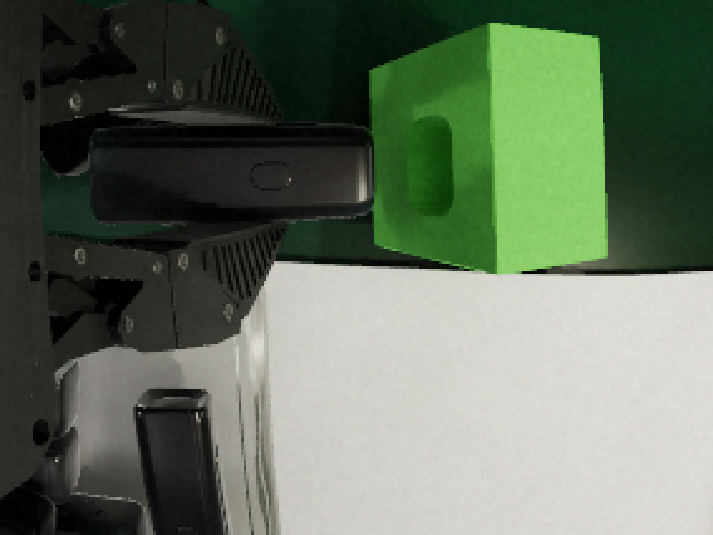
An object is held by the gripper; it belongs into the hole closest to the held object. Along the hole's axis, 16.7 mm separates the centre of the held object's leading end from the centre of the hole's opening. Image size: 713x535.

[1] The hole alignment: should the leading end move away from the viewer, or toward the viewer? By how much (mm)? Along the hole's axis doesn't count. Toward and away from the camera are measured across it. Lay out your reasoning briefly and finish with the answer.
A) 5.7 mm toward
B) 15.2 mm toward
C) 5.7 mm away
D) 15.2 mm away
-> Leading end at (368, 168), hole at (428, 166)
Gap along the axis ≈ 16.7 mm
Pushed straight in, it lands at (409, 167)
Its miss has a component of 19.2 px away from the viewer
Scale that way ≈ 1.26 px/mm
Offset = 19.2 / 1.26 = 15.2 mm
Answer: B

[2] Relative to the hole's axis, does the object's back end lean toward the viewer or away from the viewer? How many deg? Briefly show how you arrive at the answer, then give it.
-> If it were straight, the object would be seen about 68° from end-on
It's seen about 76° from end-on
Its back end leans 76 - 68 = 8° away from the viewer, so its leading end points toward the viewer
Answer: 8° away

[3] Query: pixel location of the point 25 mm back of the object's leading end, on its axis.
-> (299, 170)

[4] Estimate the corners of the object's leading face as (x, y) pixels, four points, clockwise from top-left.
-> (359, 128), (377, 130), (378, 213), (359, 200)

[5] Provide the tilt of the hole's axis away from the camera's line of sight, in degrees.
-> 62

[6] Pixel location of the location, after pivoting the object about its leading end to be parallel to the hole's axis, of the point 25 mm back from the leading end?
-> (301, 169)
